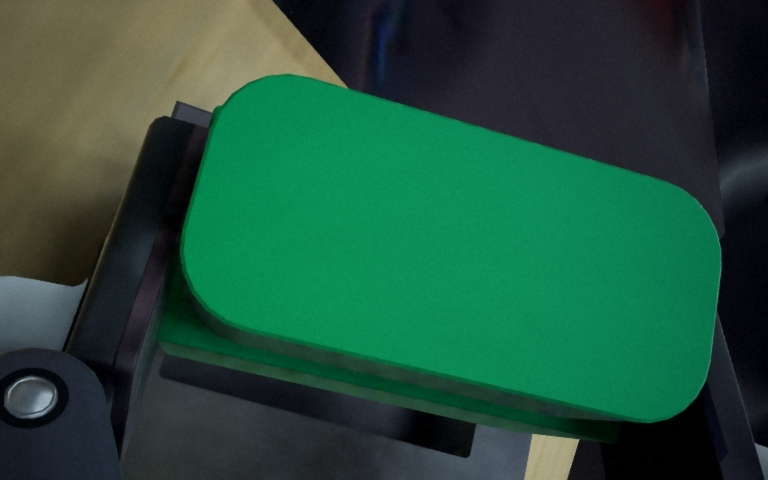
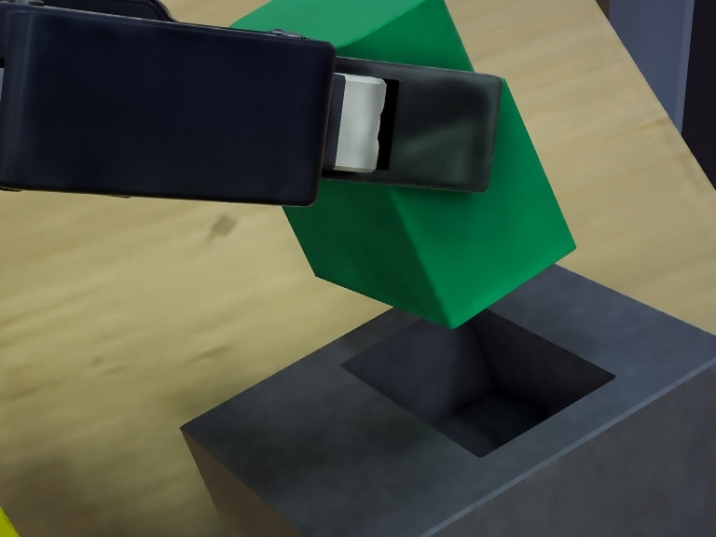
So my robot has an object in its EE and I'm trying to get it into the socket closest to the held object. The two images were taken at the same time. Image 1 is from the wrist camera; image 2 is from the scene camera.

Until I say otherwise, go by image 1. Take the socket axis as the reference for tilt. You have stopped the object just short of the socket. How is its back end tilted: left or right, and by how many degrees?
Left, 4°

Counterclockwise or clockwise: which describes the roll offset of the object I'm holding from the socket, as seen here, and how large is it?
Counterclockwise, 2°.

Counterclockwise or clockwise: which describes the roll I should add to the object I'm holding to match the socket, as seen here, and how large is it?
Clockwise, 2°.

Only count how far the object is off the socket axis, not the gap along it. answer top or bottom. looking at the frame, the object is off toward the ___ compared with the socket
top

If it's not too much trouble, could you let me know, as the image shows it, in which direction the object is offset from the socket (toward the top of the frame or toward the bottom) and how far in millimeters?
Toward the top of the frame, 3.3 mm

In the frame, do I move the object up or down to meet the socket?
down

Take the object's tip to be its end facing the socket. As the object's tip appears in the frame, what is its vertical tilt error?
Tip tilted up

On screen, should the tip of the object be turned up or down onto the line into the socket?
down

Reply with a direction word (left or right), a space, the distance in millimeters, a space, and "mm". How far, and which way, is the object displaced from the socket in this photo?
left 1.8 mm

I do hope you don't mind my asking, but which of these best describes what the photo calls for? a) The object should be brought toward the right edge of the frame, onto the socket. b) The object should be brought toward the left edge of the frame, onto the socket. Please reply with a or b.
a
